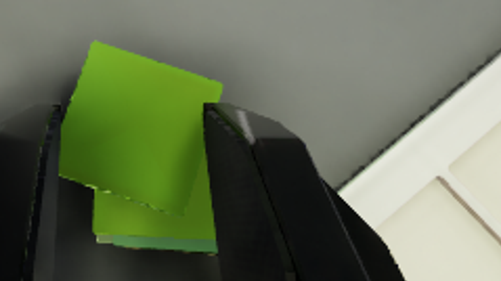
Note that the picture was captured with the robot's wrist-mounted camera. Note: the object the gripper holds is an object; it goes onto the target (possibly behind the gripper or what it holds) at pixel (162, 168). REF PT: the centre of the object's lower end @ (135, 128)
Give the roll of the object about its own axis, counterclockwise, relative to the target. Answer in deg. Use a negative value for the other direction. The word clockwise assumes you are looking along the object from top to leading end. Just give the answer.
-16
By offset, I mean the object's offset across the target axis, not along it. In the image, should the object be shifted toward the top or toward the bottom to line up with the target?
Toward the bottom
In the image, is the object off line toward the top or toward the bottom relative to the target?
Toward the top
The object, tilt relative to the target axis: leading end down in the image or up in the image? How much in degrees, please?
Hard to tell from this view: somewhere between 20° up and 11° down. I'd look again from closer, or from another side.
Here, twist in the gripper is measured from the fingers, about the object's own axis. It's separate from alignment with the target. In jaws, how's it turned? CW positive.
+17°
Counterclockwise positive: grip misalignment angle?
-17°
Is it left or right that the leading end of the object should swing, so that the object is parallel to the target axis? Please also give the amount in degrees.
Hard to tell from this view: somewhere between 5° left and 26° right. A closer look or another angle would help.
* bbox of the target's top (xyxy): [91, 101, 230, 241]
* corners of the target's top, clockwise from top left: (98, 101), (229, 104), (230, 241), (91, 235)
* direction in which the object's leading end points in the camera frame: [-0.03, 0.23, 0.97]
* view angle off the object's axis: 11°
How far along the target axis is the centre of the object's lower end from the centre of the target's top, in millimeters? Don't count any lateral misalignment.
Unclear from nearly end-on: about 0 to 13 mm. A side view would settle it.
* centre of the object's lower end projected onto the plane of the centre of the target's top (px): (136, 134)
